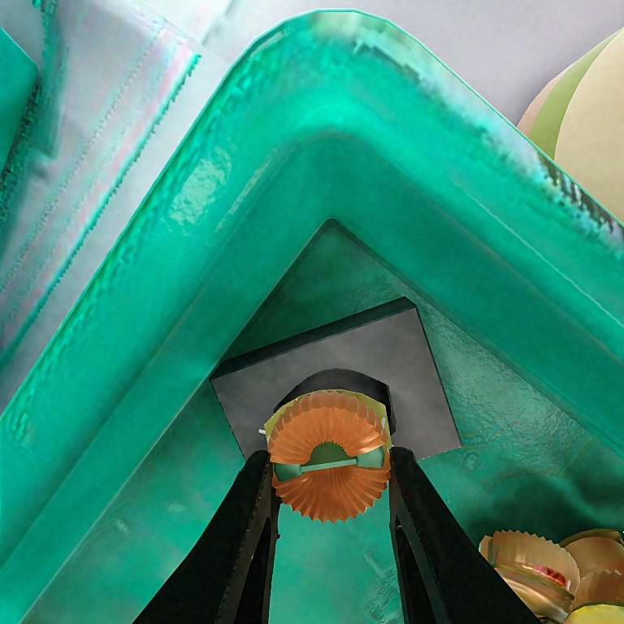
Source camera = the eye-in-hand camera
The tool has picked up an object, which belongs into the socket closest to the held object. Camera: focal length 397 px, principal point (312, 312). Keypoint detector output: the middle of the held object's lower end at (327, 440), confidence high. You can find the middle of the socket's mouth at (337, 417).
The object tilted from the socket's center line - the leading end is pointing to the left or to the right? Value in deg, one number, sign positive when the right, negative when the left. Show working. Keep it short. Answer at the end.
Leading end at (327, 440)
10 mm back along its center line: (327, 456)
If it were straight, that would be at (328, 460)
The difference has a component of 0.5 px to the left
At about 4.06 px/mm, that's 0.5 / 4.06 = 0.1 mm
Its back end leans asin(0.1 / 10) = 1° that way, so its leading end points to the right
Final answer: 1
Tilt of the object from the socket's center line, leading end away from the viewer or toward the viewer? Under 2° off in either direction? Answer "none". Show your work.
Leading end at (327, 440)
10 mm back along its center line: (327, 456)
If it were straight, that would be at (328, 460)
The difference has a component of 4.4 px toward the viewer
At about 3.7 px/mm, that's 4.4 / 3.7 = 1.2 mm
Its back end leans asin(1.2 / 10) = 7° that way, so its leading end points away from the viewer
Final answer: Away
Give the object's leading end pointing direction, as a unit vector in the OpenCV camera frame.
[0.05, -0.08, 1.00]
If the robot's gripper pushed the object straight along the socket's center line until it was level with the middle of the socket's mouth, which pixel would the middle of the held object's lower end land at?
(327, 418)
